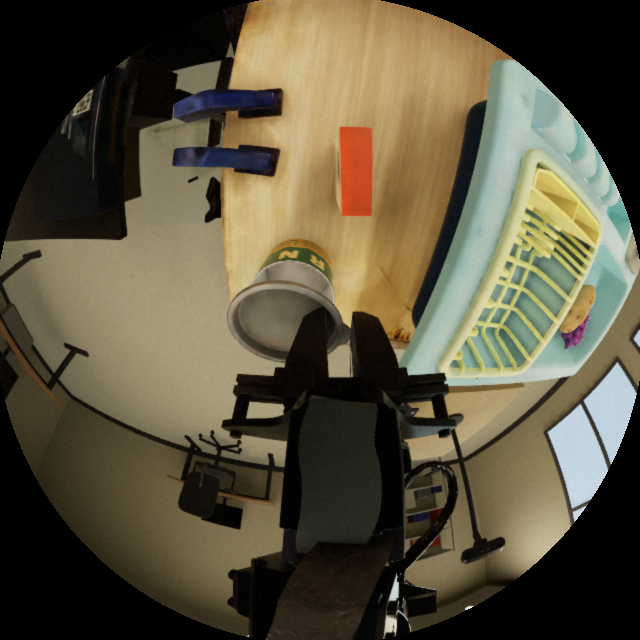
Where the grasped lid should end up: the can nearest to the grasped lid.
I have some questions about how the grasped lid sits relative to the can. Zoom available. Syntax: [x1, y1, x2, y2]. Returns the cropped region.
[210, 180, 430, 400]
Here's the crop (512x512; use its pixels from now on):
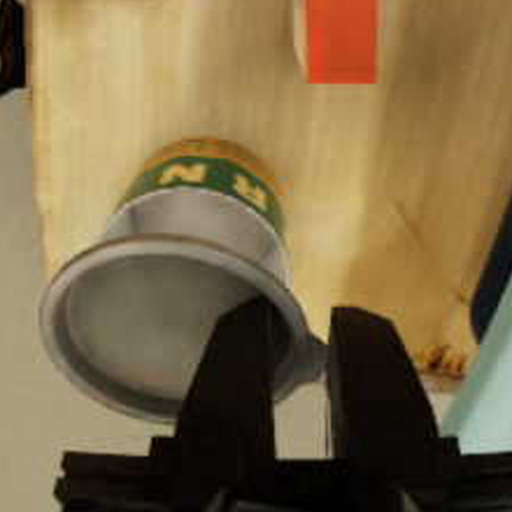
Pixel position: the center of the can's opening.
[189, 279]
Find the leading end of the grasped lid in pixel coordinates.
[176, 326]
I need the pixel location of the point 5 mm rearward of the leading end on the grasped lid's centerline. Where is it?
[173, 341]
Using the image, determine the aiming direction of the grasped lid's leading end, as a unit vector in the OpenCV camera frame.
[0.03, -0.72, 0.69]
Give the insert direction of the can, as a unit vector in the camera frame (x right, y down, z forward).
[0.02, -0.62, 0.78]
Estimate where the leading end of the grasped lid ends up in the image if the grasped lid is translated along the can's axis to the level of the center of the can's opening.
[194, 251]
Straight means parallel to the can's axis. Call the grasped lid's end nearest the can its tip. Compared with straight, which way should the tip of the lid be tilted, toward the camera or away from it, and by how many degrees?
Away from the camera, 8°
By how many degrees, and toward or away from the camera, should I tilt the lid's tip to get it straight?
8 degrees, away from the camera.
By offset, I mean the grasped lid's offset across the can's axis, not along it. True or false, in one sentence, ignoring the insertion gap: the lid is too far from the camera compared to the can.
False, it is not too far from the camera.
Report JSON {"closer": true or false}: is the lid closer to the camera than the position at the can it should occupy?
{"closer": true}
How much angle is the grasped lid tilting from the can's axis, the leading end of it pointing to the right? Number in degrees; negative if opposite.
-2
